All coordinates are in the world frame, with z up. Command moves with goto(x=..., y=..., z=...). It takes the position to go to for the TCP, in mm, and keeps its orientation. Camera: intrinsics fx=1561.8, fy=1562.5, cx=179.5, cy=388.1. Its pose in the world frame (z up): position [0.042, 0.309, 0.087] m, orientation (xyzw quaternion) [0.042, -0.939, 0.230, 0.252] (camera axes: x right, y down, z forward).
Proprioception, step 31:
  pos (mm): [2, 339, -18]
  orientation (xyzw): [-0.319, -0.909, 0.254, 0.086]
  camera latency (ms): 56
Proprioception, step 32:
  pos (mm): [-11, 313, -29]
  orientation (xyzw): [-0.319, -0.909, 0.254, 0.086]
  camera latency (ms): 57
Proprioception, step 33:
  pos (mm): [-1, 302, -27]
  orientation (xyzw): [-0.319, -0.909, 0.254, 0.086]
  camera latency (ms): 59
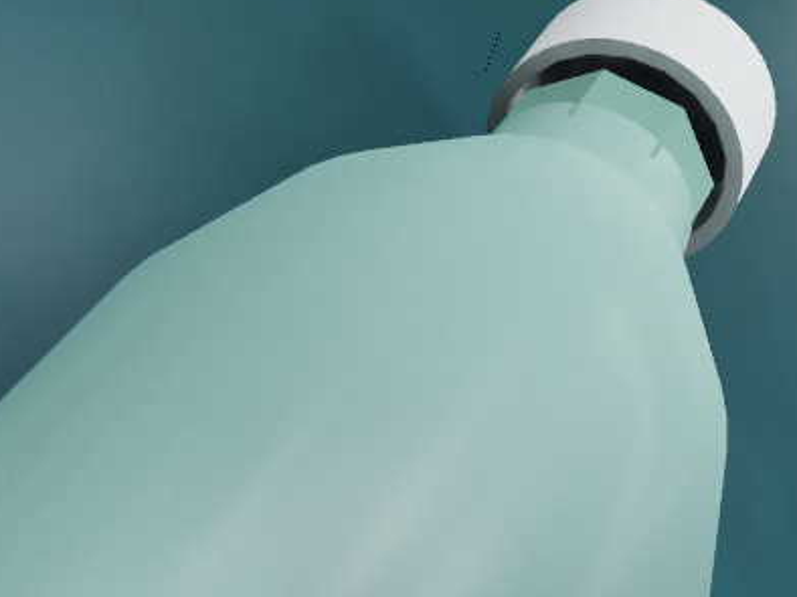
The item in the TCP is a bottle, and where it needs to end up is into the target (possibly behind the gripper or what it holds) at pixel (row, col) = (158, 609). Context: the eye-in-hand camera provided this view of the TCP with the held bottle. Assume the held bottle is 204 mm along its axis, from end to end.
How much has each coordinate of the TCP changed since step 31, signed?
[-3, -37, -9]

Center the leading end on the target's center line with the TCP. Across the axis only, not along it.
goto(x=-1, y=302, z=-27)
